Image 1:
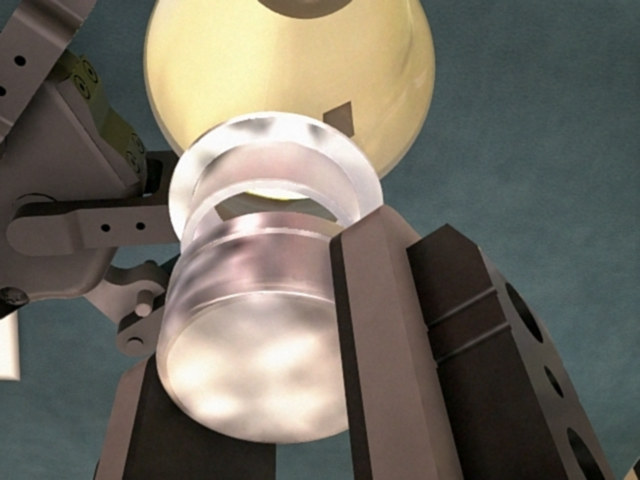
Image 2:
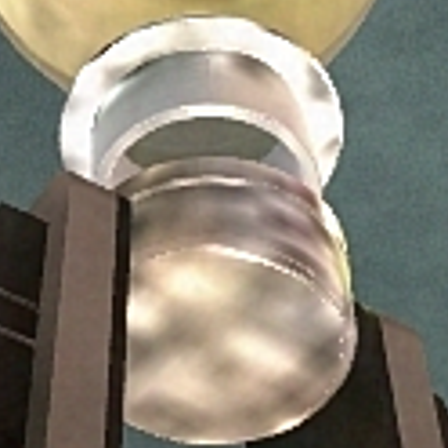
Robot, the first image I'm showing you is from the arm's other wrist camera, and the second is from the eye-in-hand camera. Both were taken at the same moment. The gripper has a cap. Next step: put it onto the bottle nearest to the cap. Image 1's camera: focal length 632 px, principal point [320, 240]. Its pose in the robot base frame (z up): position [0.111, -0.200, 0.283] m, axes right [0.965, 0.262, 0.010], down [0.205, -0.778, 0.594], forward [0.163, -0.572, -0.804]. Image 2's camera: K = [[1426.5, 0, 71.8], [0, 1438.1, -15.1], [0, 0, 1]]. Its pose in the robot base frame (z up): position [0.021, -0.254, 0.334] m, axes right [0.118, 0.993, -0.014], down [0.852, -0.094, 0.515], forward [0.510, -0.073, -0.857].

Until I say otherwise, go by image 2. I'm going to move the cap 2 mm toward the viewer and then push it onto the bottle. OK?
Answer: Yes. It's already straight, so go ahead.
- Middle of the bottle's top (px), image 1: [271, 258]
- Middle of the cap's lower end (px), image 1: [281, 300]
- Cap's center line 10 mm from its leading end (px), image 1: [278, 360]
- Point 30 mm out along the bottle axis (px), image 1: [256, 448]
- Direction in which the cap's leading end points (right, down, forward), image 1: [-0.01, -0.61, 0.79]
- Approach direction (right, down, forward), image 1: [-0.01, -0.59, 0.80]
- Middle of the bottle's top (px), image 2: [206, 201]
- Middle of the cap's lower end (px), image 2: [209, 263]
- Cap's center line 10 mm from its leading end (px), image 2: [213, 334]
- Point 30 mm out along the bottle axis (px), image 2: [228, 420]
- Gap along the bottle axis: 8 mm
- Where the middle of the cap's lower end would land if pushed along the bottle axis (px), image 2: [204, 214]
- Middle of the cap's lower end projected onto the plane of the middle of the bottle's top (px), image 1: [283, 262]
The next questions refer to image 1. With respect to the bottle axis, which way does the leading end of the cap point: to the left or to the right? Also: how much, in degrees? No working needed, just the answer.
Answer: 0°
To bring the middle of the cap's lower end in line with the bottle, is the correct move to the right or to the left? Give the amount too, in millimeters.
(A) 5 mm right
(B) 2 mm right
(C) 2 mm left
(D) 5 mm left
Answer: C
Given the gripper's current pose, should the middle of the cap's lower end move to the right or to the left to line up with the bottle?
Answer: Left
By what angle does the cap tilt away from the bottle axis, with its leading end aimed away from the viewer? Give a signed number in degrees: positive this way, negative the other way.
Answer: -1
